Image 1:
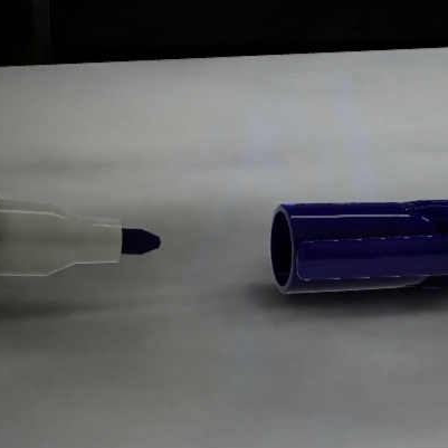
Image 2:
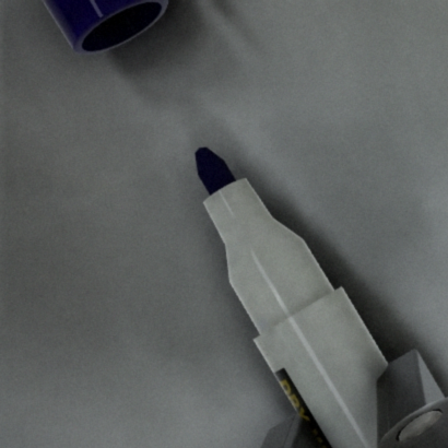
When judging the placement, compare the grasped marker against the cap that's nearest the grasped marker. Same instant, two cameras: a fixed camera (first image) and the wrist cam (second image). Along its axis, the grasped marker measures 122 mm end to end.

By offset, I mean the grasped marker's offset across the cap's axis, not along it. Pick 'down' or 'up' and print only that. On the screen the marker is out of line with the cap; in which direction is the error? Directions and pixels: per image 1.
up

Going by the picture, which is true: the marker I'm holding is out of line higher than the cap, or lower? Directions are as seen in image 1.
higher

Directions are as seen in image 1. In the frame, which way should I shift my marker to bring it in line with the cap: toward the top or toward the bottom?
bottom

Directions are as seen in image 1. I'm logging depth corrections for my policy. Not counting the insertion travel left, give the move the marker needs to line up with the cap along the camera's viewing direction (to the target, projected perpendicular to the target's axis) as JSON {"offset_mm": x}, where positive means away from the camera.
{"offset_mm": 1}

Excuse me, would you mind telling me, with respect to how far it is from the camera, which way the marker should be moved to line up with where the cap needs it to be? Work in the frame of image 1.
Farther from the camera

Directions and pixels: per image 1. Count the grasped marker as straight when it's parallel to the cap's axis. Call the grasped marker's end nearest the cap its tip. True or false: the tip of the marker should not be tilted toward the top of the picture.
False

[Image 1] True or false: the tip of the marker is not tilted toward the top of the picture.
True

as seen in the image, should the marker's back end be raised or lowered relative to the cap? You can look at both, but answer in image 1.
it should be lowered.
